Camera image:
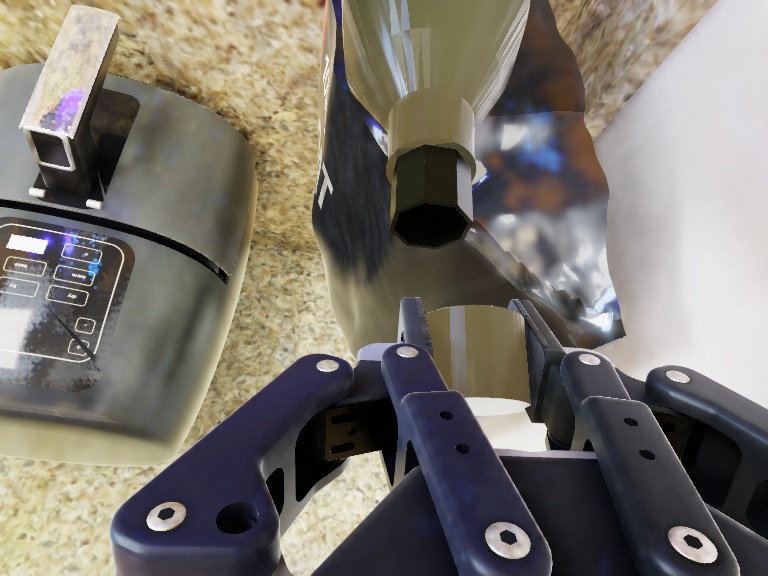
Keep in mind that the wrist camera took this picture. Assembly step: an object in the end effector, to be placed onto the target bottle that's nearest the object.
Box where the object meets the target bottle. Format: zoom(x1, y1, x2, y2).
zoom(300, 190, 620, 510)
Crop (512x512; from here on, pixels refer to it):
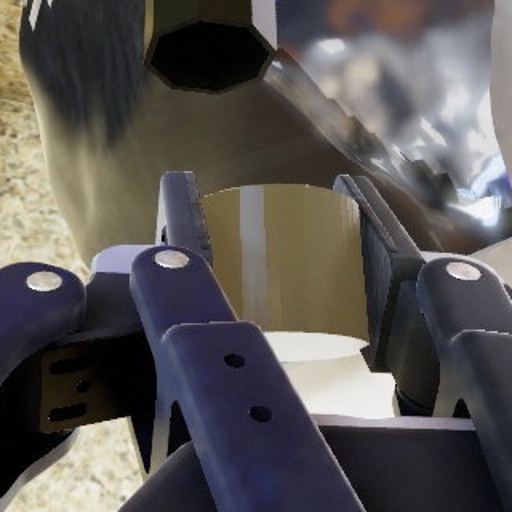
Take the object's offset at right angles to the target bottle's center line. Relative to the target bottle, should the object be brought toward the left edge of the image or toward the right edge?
It should be brought toward the left edge.
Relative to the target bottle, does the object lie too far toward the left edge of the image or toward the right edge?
It lies too far toward the right edge.
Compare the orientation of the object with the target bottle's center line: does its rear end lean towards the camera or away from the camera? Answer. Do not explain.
away
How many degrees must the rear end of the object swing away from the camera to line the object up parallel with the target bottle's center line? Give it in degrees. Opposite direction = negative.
-7
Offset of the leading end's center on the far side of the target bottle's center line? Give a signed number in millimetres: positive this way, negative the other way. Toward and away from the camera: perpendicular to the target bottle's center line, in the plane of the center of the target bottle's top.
9
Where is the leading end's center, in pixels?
[271, 211]
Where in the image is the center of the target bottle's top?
[209, 58]
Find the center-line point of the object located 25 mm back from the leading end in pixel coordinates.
[277, 345]
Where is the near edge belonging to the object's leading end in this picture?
[274, 182]
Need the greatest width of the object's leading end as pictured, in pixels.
172 px
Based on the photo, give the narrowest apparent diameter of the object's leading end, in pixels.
53 px
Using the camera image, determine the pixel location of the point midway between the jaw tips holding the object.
[258, 215]
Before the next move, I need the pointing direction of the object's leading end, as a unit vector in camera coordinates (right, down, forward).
[0.02, -0.93, 0.37]
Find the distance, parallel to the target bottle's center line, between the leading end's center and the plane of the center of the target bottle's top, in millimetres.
29 mm
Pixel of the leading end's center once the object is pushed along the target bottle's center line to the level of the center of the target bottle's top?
[266, 83]
